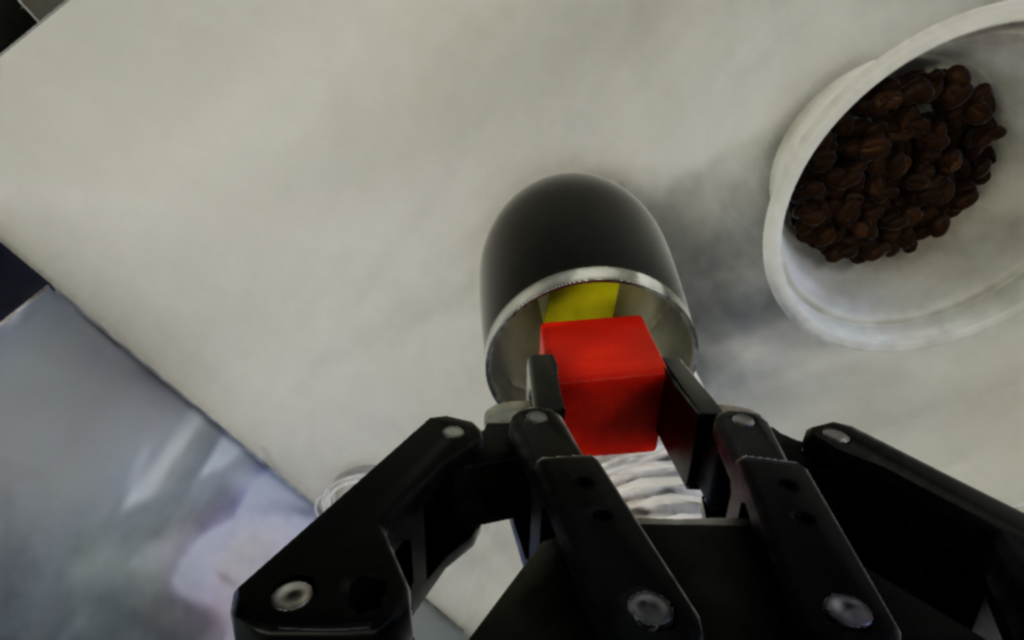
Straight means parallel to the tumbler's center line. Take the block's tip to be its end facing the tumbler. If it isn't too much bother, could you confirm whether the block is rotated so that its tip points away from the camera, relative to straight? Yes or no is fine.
Yes
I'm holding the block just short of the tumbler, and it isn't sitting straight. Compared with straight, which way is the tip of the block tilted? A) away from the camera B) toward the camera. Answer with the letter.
A
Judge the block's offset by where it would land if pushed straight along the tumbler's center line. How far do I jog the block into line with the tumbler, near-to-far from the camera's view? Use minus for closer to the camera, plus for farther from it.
+11.6 mm
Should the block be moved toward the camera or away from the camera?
away from the camera
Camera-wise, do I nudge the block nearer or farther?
farther
